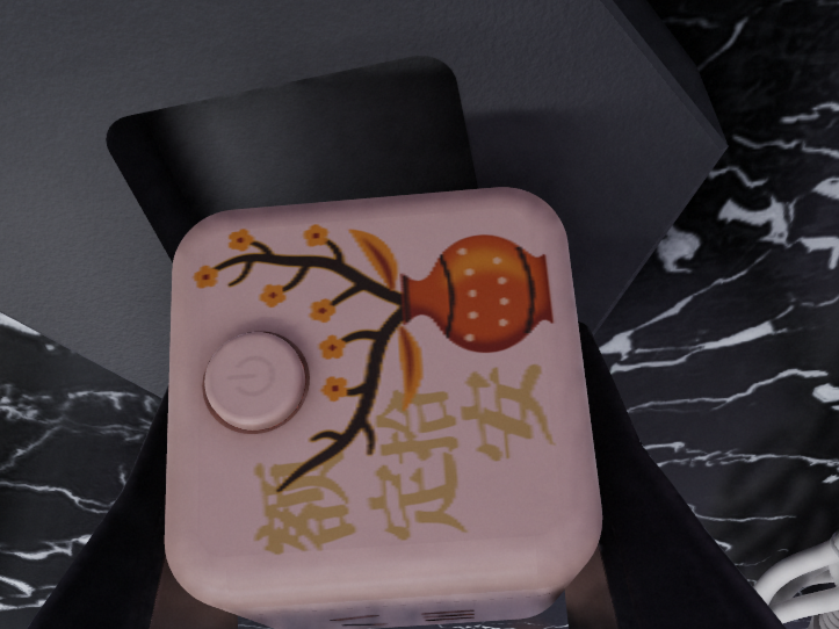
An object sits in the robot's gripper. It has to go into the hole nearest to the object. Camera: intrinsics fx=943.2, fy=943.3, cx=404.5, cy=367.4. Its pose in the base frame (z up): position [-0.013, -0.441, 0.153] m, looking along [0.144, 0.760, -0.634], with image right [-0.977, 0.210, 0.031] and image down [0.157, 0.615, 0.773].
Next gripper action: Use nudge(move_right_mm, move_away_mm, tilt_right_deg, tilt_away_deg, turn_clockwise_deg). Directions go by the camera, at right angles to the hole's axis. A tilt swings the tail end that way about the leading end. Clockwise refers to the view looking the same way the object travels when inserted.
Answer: nudge(-10.9, 0.6, -3, -20, -7)

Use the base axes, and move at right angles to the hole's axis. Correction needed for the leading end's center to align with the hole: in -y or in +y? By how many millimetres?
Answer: -y, 2 mm

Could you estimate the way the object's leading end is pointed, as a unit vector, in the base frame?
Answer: [-0.04, -0.34, -0.94]

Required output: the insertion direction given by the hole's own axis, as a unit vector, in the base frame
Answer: [0.00, 0.00, -1.00]

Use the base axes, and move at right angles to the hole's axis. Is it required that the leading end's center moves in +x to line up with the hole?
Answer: Yes

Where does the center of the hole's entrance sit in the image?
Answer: (319, 224)

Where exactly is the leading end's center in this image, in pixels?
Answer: (380, 270)

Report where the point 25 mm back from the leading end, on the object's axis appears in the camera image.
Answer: (387, 409)

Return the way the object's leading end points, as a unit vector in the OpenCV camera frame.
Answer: [-0.06, -0.94, 0.34]

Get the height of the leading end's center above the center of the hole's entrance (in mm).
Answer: 12 mm

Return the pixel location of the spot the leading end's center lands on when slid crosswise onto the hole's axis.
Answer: (317, 272)

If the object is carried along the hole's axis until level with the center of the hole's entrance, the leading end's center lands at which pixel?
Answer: (379, 223)
